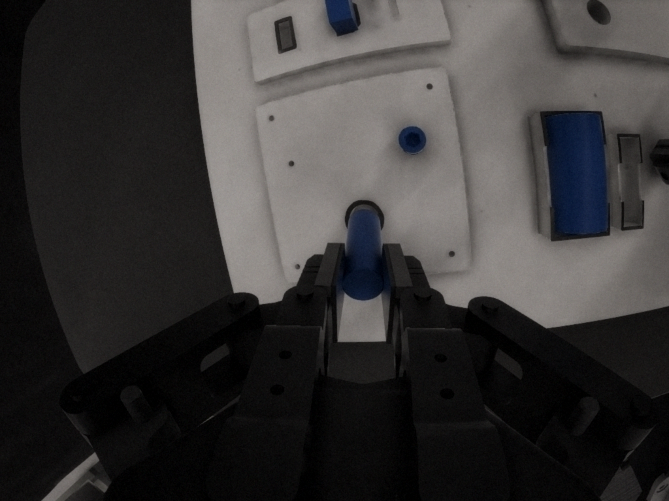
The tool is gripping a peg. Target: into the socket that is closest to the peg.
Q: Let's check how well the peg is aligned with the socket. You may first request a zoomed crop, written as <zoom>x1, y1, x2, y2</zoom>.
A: <zoom>300, 180, 430, 310</zoom>
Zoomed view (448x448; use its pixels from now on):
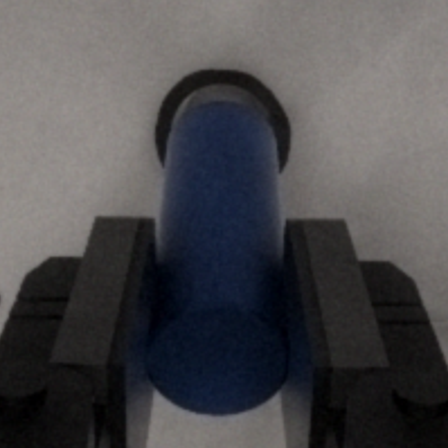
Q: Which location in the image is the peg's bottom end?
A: [221, 148]
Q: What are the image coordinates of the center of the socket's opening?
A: [222, 137]
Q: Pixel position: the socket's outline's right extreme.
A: [276, 140]
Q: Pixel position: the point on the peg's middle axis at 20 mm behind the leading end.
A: [220, 219]
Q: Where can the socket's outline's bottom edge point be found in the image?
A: [221, 190]
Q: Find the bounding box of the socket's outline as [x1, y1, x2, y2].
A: [169, 85, 275, 190]
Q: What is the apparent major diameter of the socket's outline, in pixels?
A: 107
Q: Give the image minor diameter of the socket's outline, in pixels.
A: 104
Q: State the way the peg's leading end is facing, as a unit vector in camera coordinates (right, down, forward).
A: [0.09, -0.54, 0.84]
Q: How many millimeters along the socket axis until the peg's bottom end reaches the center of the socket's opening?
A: Can't tell exactly from nearly end-on: roughly 1 to 19 mm. A side view would help.
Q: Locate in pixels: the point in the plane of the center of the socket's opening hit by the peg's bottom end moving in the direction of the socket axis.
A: [236, 135]
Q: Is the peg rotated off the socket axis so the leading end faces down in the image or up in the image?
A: Up
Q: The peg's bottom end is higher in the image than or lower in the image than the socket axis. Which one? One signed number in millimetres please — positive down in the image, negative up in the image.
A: -0.5
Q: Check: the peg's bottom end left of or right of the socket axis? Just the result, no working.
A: Right
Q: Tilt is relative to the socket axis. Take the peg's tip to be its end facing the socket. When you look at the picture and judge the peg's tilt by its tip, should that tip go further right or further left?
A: The tip should go further right.
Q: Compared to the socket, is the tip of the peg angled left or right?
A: Left.
